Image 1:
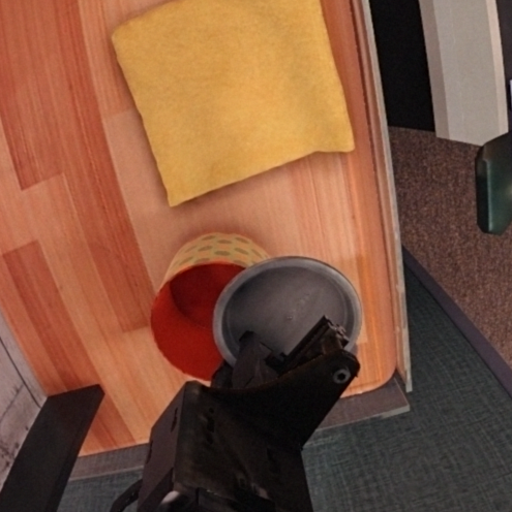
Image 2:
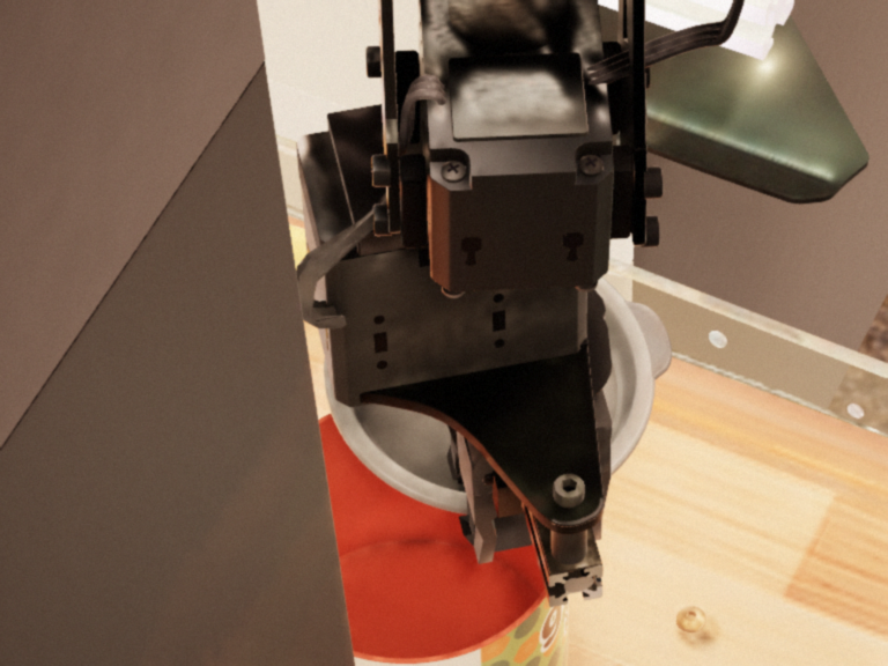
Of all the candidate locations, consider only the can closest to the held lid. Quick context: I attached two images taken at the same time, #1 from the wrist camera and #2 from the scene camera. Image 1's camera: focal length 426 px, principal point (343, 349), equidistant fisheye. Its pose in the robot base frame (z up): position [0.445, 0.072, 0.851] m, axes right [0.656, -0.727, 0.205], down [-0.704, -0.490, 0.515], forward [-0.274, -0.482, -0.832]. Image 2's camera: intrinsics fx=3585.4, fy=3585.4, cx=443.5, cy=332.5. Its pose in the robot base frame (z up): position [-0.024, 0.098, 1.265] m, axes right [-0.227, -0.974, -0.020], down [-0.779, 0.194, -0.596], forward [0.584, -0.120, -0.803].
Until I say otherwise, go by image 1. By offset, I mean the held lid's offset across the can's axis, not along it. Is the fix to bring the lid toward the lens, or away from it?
Away from the lens, 5 mm.
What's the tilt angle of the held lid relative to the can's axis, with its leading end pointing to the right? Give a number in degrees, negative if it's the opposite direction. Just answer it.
-1
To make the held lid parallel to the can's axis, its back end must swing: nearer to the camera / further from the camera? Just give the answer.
Nearer
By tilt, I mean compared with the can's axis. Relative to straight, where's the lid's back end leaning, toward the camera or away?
It's leaning away from the camera.
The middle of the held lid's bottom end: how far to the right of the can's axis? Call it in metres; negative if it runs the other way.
0.032
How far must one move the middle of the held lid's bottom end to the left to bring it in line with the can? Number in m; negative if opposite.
0.032
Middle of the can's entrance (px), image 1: (217, 326)
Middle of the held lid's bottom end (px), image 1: (287, 318)
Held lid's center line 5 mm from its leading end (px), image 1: (288, 325)
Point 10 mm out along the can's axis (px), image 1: (216, 336)
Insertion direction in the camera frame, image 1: [-0.21, -0.51, 0.83]
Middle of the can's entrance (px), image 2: (408, 524)
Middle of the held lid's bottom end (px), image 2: (487, 388)
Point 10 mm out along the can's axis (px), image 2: (407, 496)
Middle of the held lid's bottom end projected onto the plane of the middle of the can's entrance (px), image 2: (488, 406)
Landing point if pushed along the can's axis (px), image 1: (286, 312)
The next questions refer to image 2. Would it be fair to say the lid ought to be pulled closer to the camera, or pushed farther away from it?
pulled
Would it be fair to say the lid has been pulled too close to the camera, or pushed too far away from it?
pushed
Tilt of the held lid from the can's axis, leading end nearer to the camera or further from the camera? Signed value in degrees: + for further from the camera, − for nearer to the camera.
3
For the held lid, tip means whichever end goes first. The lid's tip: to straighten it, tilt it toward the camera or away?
Toward, by 3°.
